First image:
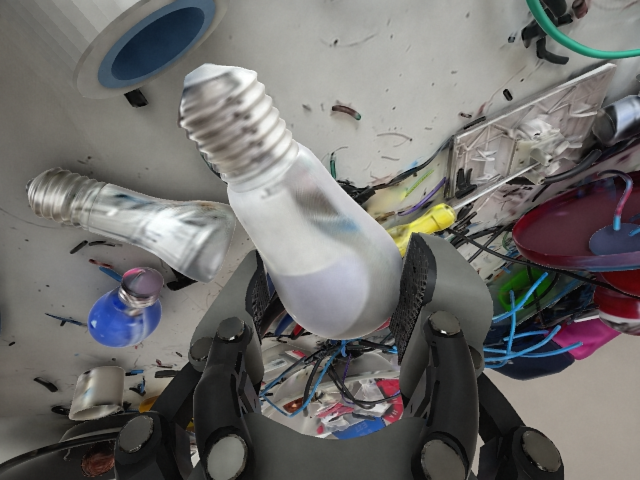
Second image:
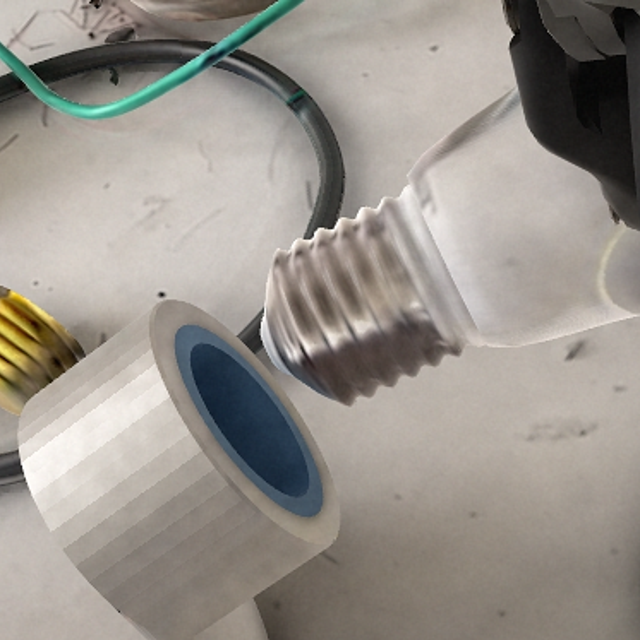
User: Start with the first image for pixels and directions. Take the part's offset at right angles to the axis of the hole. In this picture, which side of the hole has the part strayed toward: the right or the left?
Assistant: It has strayed toward the right.

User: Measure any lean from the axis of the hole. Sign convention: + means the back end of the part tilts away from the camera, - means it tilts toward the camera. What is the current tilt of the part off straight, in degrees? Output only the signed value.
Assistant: +12

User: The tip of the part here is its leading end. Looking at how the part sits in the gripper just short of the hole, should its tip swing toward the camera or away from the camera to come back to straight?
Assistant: Its tip should swing 12° away from the camera.

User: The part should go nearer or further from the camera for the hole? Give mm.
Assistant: Further, 6.4 mm.

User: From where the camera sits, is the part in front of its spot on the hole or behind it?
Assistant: in front
